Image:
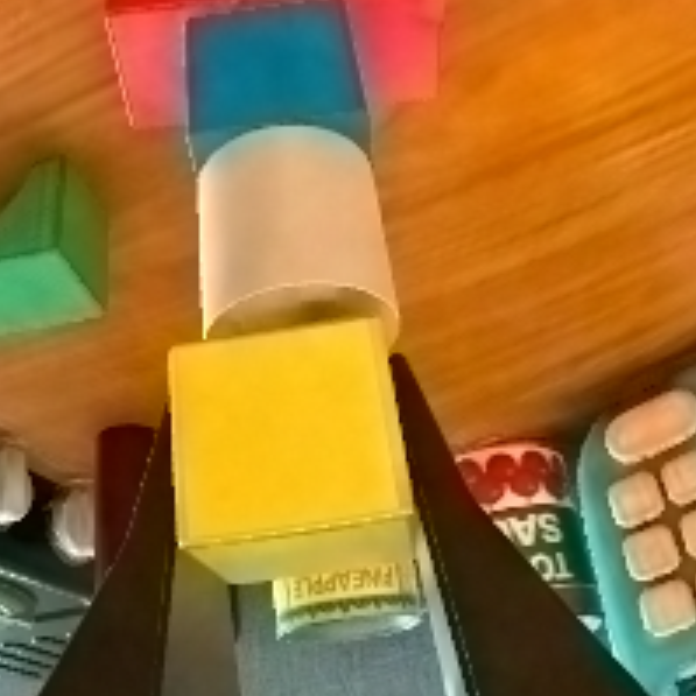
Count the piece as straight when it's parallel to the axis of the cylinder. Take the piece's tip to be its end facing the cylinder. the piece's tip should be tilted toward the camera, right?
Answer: no
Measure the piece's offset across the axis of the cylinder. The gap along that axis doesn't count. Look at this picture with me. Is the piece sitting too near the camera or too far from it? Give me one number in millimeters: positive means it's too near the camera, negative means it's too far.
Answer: -3 mm
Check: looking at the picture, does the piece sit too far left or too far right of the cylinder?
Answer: Too far left
